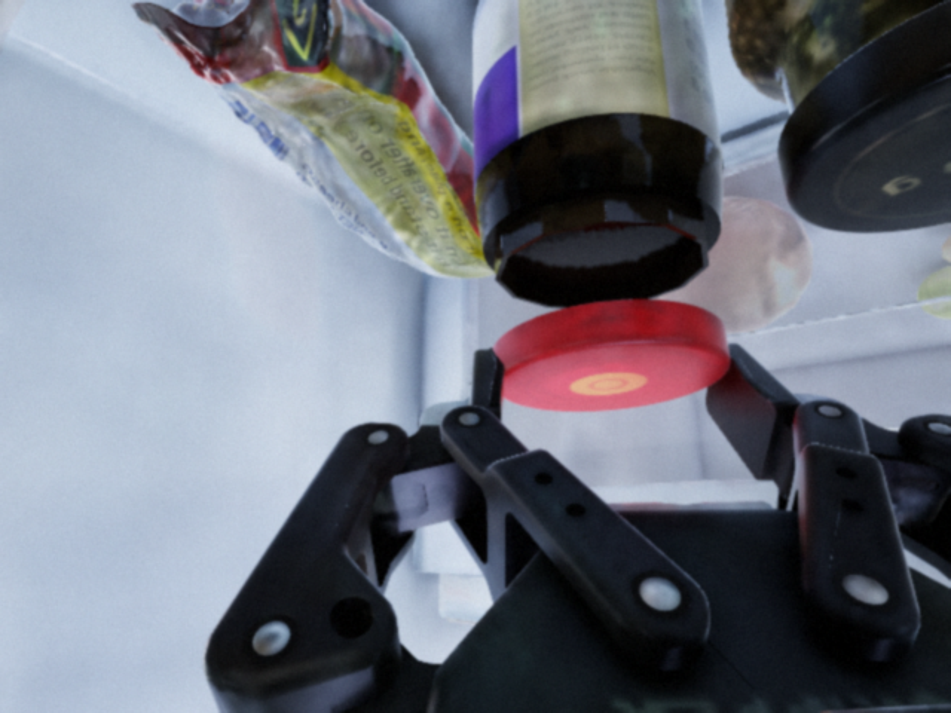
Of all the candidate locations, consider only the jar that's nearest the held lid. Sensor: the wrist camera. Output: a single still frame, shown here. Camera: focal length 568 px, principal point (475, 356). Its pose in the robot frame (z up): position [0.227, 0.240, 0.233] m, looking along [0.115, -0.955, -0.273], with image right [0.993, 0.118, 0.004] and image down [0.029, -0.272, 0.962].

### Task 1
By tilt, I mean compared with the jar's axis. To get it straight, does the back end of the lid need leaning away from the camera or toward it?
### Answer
Away from the camera
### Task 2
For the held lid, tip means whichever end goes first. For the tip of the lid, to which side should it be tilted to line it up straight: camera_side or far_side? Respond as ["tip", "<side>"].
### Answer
["tip", "camera_side"]
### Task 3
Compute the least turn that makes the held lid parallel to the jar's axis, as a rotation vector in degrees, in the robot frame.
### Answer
[4, -1, 0]
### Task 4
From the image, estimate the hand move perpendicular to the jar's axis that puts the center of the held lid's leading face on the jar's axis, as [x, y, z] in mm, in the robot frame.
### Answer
[-3.8, 10.5, 0.0]
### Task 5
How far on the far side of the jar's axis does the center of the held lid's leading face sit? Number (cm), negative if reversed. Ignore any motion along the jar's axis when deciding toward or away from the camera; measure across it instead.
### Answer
1.1
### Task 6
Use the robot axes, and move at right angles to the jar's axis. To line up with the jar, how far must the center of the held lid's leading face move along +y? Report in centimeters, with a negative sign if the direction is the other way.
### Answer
1.0
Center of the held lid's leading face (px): (603, 347)
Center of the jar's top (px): (599, 273)
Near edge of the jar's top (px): (595, 222)
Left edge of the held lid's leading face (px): (493, 359)
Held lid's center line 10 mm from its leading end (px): (607, 381)
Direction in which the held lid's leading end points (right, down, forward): [-0.03, -0.94, 0.34]
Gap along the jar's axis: 1.8 cm
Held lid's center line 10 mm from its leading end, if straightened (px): (606, 381)
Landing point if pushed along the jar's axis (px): (599, 288)
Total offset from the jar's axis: 1.1 cm
